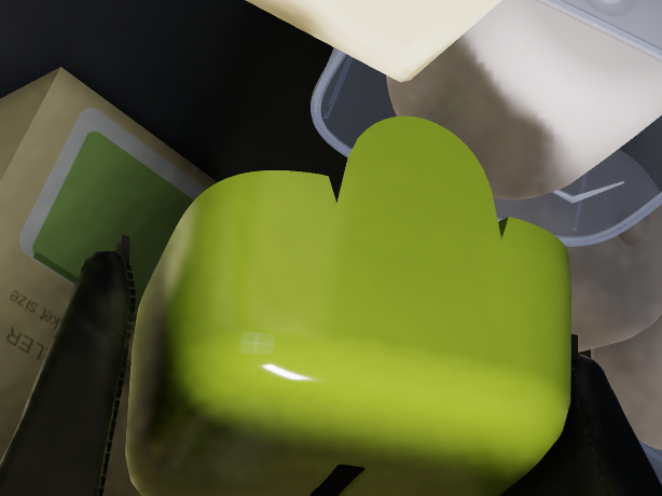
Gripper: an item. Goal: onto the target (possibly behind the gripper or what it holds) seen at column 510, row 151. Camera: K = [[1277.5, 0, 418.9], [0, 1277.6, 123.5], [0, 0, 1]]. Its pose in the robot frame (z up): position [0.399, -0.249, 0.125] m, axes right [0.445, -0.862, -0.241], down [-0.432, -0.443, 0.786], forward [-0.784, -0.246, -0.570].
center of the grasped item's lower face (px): [347, 226]
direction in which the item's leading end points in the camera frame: [0.00, -0.81, 0.59]
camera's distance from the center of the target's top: 15.7 cm
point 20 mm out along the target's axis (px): [475, 291]
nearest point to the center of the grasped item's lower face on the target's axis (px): [483, 261]
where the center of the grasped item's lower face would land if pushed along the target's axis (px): [382, 118]

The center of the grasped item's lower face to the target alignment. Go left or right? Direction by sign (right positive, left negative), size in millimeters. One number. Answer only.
16

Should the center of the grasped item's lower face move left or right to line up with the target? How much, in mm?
16 mm right

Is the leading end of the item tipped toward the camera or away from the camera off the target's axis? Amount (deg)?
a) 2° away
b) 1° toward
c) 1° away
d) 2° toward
a

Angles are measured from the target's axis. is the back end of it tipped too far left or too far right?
right

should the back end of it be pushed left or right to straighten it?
left

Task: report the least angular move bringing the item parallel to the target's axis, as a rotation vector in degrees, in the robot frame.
[-12, -7, 0]

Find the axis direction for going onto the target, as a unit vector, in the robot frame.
[0.00, 0.00, -1.00]

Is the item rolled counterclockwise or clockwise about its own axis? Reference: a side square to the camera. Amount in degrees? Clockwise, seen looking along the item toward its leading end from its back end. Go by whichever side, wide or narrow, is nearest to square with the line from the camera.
18° clockwise

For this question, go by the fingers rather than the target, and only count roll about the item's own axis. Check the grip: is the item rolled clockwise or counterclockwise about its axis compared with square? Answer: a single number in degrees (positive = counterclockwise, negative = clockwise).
0
